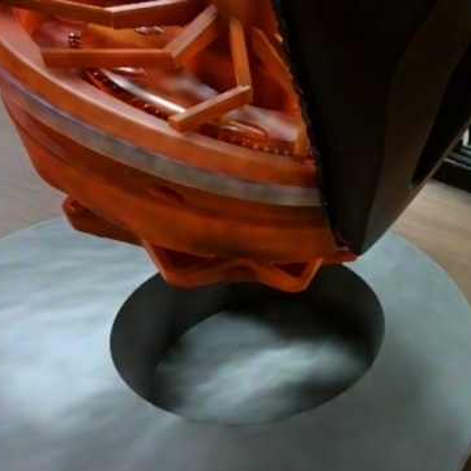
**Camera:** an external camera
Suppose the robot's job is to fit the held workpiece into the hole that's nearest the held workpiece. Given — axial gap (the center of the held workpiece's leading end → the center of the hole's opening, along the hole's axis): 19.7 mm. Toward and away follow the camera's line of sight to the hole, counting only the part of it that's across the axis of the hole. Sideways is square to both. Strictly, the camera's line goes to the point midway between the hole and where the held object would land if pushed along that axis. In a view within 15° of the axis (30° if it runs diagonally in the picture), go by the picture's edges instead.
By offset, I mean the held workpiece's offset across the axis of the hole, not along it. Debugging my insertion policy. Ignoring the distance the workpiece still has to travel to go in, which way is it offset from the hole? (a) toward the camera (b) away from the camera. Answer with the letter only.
b
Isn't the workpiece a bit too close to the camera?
No
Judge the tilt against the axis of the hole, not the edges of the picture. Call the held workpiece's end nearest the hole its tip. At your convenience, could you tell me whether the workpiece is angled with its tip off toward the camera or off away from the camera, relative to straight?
Away
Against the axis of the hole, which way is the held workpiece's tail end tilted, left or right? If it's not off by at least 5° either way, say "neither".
Right
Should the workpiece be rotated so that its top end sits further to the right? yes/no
no
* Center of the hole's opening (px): [271, 313]
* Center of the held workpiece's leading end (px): [244, 206]
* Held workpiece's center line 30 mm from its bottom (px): [247, 34]
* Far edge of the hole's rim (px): [261, 245]
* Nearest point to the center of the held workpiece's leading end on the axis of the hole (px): [264, 244]
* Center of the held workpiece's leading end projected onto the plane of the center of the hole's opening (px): [254, 277]
